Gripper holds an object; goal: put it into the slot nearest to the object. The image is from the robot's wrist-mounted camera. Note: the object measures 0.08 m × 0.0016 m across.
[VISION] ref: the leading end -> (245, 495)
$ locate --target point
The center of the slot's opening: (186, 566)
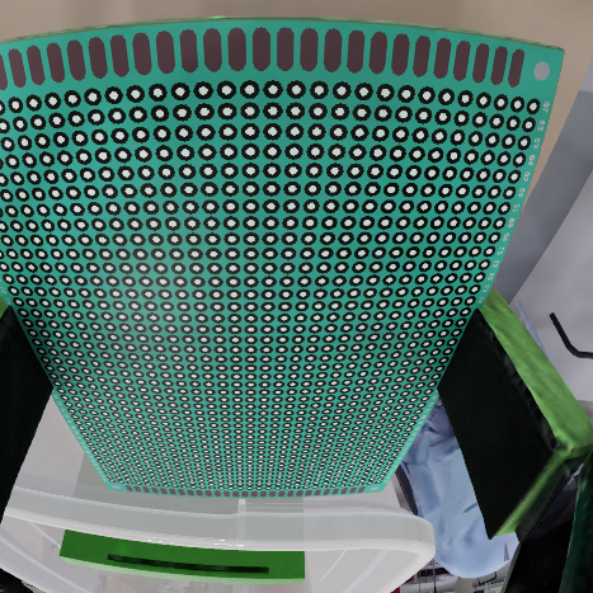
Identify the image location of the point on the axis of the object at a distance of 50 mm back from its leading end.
(244, 406)

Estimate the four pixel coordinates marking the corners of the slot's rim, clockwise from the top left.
(108, 553), (268, 566), (268, 573), (107, 559)

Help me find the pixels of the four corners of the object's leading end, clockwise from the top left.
(109, 485), (381, 487), (382, 491), (108, 490)

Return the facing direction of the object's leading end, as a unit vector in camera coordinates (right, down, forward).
[0.03, 0.80, 0.60]

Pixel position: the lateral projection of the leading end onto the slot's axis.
(149, 485)

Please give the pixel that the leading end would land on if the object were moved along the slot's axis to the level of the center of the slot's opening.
(242, 571)

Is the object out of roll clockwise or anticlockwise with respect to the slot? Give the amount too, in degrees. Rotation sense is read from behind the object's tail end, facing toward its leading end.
anticlockwise, 1°

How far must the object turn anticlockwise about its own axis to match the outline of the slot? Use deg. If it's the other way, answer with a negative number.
-1

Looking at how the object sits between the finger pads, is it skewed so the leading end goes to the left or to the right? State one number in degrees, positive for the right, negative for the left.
0

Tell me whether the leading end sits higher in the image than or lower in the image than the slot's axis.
lower

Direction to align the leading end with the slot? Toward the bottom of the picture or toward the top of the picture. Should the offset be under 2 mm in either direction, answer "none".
up

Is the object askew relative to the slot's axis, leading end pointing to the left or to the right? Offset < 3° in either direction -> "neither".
neither
